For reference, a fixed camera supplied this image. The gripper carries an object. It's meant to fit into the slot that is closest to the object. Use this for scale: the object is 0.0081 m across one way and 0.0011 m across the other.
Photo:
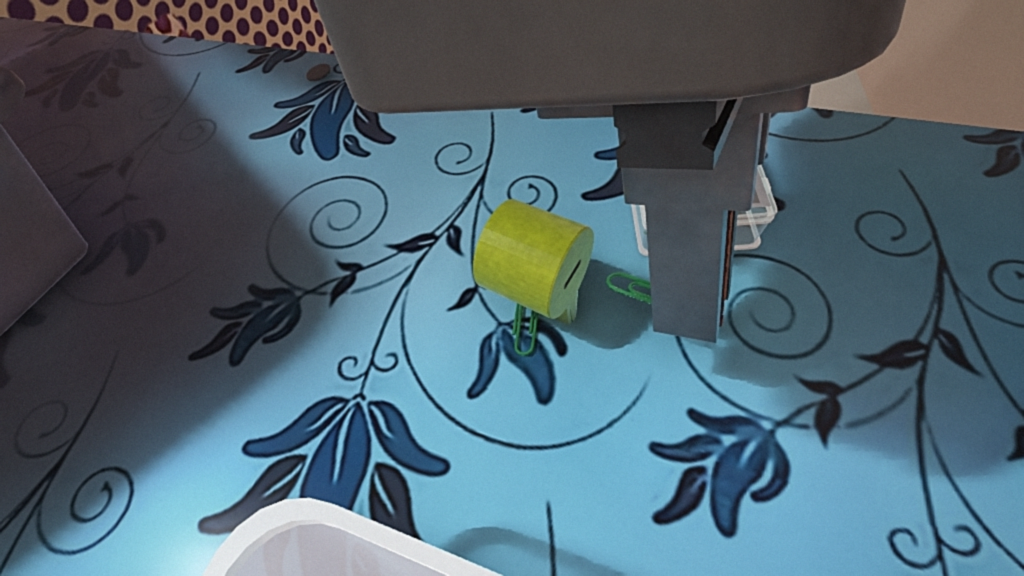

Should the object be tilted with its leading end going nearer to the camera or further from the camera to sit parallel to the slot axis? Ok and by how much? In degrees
2 degrees nearer
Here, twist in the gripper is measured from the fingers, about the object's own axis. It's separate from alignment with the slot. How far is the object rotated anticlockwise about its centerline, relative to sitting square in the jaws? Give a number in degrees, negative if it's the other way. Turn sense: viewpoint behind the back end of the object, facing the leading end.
-2
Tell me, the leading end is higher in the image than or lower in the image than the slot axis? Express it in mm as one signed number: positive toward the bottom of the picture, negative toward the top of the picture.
-2.9
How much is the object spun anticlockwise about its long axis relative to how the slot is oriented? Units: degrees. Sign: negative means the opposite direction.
-18
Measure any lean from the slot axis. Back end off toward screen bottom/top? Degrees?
Toward screen top, 2°
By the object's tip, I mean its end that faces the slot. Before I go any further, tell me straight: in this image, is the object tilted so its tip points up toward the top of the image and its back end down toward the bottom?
No
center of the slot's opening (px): [572, 274]
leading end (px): [607, 277]
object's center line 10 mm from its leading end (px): [641, 289]
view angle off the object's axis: 77 degrees
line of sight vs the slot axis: 75 degrees
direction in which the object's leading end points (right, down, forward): [-0.86, -0.34, 0.38]
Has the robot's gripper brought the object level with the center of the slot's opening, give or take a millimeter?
no
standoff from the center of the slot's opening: 10.1 mm
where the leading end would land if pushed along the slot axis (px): [575, 264]
